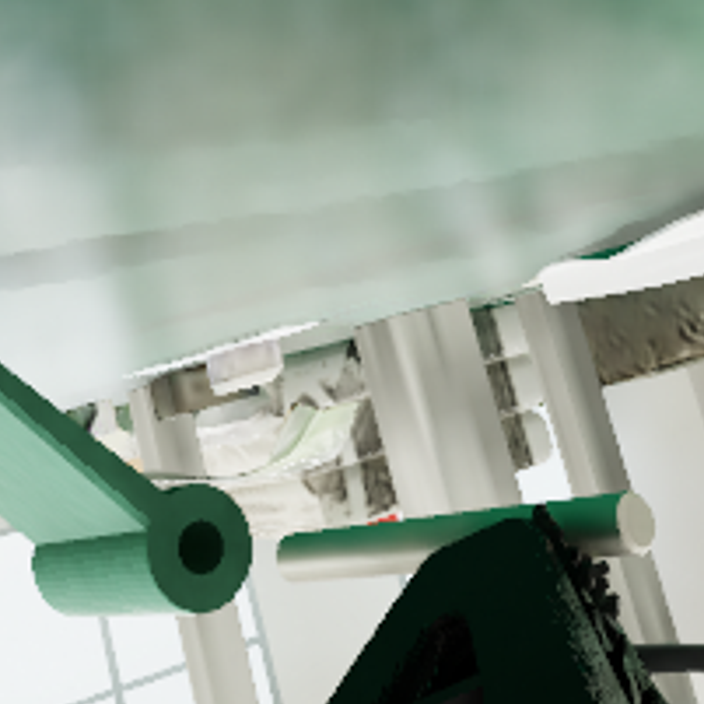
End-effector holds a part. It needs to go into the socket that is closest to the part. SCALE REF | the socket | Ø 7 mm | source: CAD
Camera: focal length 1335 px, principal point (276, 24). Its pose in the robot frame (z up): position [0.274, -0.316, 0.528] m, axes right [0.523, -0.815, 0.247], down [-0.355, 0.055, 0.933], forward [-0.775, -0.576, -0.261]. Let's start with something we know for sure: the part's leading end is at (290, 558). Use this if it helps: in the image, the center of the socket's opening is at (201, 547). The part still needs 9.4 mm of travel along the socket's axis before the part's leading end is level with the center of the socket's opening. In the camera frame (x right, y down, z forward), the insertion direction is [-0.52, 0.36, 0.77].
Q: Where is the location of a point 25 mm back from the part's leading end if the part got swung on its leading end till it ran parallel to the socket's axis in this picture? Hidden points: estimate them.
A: (405, 548)
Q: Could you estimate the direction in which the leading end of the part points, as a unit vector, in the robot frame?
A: [-0.99, 0.15, -0.02]
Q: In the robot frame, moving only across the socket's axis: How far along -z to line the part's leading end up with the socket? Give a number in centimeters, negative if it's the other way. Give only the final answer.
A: 0.39
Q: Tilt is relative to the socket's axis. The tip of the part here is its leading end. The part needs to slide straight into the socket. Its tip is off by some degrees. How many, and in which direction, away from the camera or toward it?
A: 9 degrees, toward the camera.
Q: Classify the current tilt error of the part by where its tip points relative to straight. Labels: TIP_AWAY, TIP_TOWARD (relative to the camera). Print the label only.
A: TIP_TOWARD
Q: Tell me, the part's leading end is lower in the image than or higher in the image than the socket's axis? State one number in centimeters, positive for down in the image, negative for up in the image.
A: 0.24
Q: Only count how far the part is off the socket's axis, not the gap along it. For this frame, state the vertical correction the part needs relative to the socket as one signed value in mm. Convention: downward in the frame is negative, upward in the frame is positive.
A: +2.4 mm
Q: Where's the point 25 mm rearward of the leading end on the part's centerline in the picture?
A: (429, 544)
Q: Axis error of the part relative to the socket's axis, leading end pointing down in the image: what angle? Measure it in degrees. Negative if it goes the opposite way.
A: 1
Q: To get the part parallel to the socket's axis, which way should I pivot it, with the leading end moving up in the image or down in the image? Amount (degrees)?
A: 1° up
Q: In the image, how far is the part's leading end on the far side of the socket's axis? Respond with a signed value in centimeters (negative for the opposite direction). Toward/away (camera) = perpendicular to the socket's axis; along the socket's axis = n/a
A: 0.80
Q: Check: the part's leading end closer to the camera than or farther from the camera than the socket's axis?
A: Farther
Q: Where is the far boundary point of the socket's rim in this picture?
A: (223, 545)
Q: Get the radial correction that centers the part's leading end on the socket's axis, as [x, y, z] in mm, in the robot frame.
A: [0.0, 7.4, -3.9]
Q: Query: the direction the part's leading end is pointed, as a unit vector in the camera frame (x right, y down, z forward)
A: [-0.65, 0.34, 0.68]
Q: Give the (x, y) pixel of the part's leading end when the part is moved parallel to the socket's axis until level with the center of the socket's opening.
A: (254, 561)
